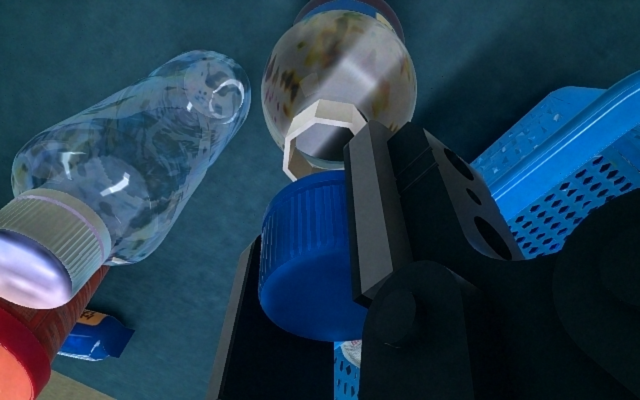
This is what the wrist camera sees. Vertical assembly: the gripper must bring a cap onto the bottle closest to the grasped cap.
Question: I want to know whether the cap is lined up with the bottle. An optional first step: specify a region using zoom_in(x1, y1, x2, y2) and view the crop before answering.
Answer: zoom_in(150, 60, 470, 380)
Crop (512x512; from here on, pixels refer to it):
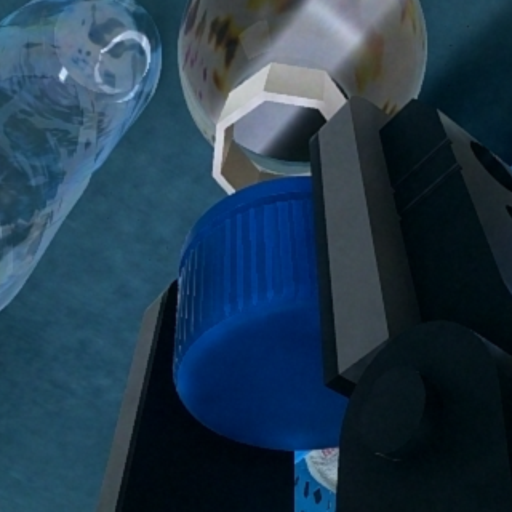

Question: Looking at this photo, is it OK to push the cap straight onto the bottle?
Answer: Not yet. Tilt the cap's back end 8° to the left and 10° nearer to the camera, pivoting on its leading end. Shift the cap 4.5 mm to the left. Then slide it straight on.

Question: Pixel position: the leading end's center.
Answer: (299, 268)

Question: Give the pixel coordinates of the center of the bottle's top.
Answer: (283, 161)

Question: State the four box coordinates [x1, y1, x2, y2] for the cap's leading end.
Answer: [180, 174, 418, 340]

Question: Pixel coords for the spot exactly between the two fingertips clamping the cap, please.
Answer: (301, 277)

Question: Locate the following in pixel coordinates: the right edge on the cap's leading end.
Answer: (415, 271)

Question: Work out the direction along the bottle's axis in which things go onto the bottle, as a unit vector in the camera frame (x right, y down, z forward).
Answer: [0.09, -0.53, 0.84]

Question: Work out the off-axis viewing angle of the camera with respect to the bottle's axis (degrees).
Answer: 27

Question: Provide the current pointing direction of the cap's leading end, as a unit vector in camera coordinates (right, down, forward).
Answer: [-0.03, -0.67, 0.74]

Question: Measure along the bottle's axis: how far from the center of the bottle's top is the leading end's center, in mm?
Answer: 30.3 mm

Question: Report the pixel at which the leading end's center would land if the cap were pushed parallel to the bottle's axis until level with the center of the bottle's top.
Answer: (309, 162)

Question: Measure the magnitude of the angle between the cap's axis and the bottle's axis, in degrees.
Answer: 13

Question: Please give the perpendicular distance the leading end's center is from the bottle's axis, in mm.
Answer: 4.5
